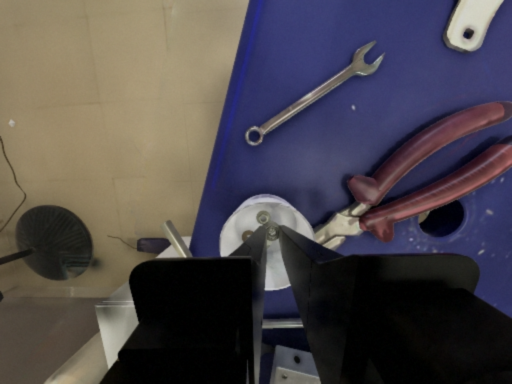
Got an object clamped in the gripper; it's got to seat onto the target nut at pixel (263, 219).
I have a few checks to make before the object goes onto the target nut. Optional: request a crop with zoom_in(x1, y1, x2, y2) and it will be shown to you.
zoom_in(220, 190, 320, 290)
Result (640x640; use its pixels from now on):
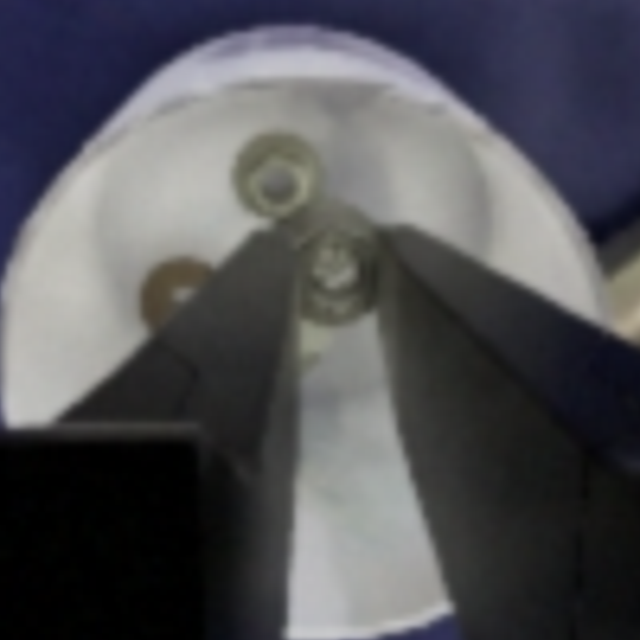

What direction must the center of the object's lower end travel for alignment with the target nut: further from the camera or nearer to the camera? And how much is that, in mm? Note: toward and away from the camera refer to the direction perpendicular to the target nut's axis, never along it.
0.6 mm further

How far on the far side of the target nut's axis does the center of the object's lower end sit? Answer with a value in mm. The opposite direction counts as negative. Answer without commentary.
-0.6

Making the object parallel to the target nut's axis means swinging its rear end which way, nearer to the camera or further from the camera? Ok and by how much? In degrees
Unclear from this view: somewhere between 11° nearer and 32° further. I'd look again from closer, or from another side.

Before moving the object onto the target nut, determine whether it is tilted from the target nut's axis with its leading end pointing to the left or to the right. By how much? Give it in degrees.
Can't tell exactly from this view: somewhere between 29° left and 12° right. A closer look or another angle would help.

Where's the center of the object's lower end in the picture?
(330, 262)

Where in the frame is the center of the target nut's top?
(278, 186)

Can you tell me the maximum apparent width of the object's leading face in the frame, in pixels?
124

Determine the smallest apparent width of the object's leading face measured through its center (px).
120

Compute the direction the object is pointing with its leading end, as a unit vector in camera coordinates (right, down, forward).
[0.01, 0.09, 1.00]

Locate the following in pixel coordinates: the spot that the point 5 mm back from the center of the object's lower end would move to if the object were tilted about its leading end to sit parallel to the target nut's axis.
(333, 281)

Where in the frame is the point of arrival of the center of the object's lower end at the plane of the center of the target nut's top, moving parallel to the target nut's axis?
(317, 179)
